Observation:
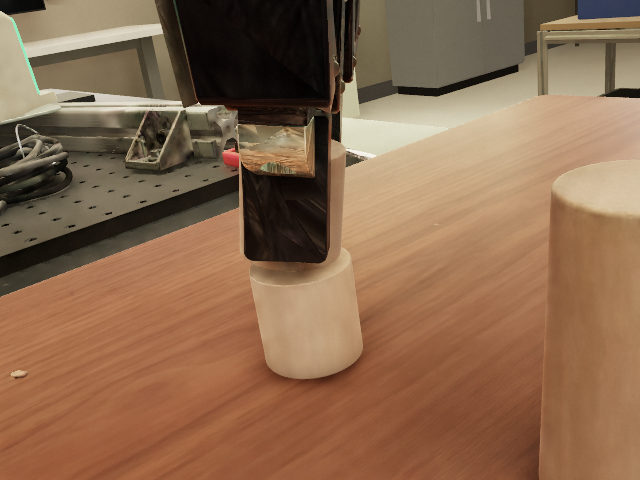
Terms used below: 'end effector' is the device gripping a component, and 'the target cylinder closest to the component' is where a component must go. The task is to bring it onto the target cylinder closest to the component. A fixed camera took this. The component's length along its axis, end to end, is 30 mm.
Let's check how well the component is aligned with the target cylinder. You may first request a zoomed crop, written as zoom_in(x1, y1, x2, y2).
zoom_in(210, 140, 430, 360)
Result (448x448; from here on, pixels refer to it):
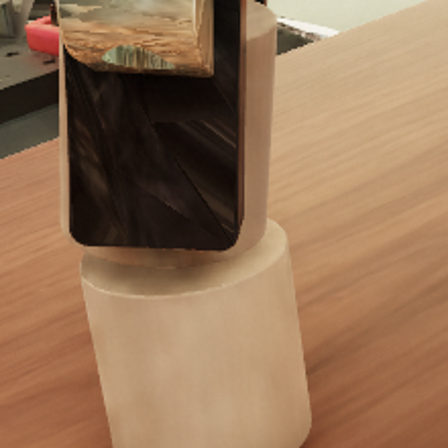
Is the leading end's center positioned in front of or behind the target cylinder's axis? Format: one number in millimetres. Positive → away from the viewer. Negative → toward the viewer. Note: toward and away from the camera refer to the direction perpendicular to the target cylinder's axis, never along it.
3.3
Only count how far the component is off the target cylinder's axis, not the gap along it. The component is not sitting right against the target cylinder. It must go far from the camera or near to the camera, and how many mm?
Near to the camera, by 3.3 mm.
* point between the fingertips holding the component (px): (175, 192)
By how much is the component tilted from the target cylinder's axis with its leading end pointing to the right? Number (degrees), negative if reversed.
-9
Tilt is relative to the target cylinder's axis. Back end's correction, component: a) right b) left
b
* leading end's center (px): (163, 223)
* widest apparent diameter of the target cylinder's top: 211 px
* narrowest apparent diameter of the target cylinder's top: 82 px
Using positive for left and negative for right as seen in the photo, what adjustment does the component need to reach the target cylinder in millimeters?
-2.0 mm
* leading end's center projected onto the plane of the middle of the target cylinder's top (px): (166, 242)
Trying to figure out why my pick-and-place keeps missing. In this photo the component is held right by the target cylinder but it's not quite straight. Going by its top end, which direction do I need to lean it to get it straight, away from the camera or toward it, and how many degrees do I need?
Away from the camera, 2°
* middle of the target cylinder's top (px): (182, 248)
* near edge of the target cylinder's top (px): (190, 292)
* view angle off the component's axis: 66 degrees
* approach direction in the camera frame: [0.13, 0.92, 0.36]
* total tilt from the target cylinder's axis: 10 degrees
